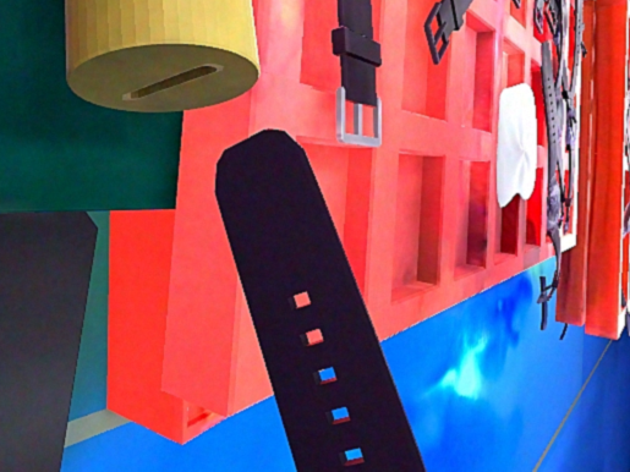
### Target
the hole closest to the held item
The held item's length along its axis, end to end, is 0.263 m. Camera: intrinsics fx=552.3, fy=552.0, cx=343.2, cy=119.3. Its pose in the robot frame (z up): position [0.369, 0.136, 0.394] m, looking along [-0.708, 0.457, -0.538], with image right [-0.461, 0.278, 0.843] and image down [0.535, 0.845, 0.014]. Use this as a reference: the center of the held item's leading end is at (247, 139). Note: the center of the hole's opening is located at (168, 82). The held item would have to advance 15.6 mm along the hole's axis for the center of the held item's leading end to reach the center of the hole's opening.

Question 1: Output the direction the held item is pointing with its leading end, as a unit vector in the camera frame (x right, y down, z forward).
[-0.35, -0.91, 0.25]

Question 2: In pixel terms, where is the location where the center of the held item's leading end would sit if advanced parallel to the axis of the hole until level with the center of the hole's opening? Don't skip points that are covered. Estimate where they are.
(238, 62)

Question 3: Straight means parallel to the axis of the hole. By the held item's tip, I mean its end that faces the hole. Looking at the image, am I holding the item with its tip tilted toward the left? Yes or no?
Yes

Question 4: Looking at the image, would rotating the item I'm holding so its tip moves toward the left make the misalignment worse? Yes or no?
Yes

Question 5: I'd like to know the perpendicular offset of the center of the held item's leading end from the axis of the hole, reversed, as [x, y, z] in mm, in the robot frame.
[5.9, 0.8, -14.6]

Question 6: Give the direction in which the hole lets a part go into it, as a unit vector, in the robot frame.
[-0.63, -0.72, -0.29]

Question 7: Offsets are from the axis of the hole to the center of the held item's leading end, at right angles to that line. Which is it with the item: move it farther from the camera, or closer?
Move it farther from the camera, 8 mm.

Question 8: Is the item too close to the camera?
Yes.

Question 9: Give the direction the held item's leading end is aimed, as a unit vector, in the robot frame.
[-0.50, -0.75, -0.44]

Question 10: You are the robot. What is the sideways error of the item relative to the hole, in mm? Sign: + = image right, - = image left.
+14 mm

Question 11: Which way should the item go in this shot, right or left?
It should go left.

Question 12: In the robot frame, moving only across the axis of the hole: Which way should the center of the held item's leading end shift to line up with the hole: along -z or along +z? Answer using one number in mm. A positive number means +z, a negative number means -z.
-15
